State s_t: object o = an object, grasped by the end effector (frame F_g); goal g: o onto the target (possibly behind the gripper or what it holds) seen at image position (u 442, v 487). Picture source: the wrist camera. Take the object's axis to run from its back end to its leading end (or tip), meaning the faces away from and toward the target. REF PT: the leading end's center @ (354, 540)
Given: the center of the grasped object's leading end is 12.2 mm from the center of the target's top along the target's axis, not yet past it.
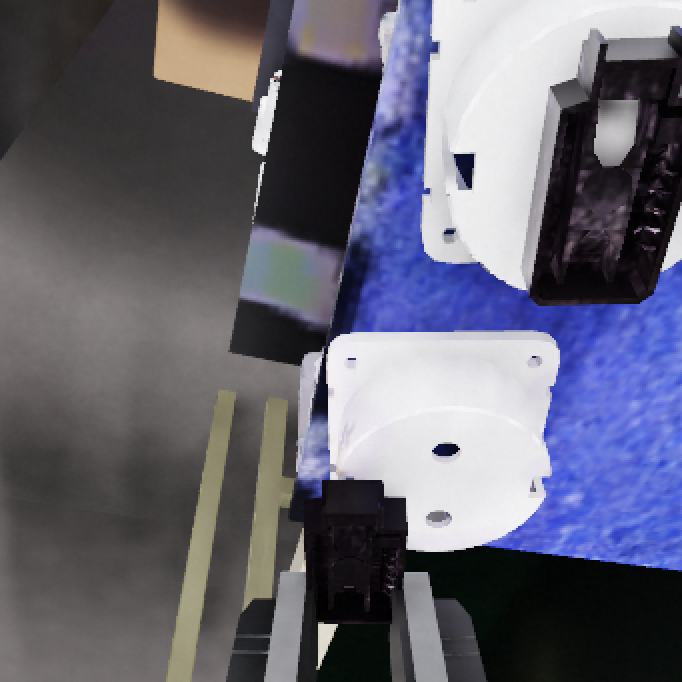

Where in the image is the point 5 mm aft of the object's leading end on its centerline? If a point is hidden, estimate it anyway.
(354, 562)
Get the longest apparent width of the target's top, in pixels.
216
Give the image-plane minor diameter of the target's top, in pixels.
143
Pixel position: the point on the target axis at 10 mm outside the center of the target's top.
(446, 527)
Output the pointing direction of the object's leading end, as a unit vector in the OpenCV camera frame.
[0.03, -0.71, 0.71]
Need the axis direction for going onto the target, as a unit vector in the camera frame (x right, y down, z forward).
[0.02, -0.70, 0.71]
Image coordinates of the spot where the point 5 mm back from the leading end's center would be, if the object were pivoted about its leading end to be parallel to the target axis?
(354, 562)
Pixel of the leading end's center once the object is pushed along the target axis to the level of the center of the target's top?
(354, 491)
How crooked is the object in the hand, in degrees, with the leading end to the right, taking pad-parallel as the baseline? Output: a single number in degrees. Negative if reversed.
0
